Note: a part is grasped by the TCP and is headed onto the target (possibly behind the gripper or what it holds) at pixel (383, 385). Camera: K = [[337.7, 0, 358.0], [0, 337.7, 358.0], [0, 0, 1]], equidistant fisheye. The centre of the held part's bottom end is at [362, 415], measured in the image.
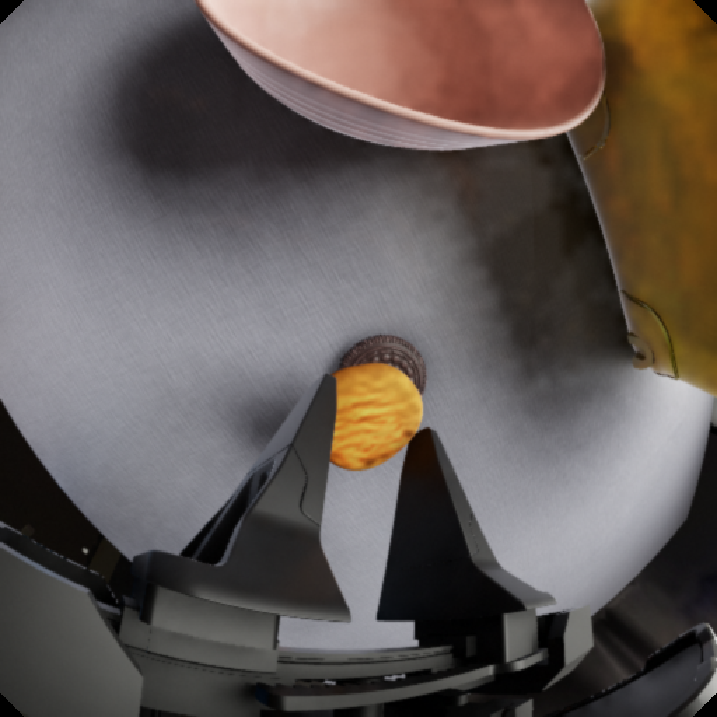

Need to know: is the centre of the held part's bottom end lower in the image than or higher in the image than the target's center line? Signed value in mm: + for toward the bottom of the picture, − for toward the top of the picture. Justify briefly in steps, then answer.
Leading end at [362, 415], target at [383, 385]
Gap along the axis ≈ 26.2 mm
Pushed straight on, it lands at [349, 391]
Its miss has a component of 4.3 px toward the bottom of the picture
Scale that way ≈ 2.13 px/mm
Offset = 4.3 / 2.13 = 2.0 mm
=> 2.0

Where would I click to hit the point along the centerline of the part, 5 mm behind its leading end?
[366, 422]

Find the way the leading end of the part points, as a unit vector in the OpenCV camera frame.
[-0.26, -0.36, 0.90]

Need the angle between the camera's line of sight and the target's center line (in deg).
25

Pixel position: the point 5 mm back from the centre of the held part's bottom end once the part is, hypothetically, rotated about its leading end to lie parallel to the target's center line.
[365, 421]
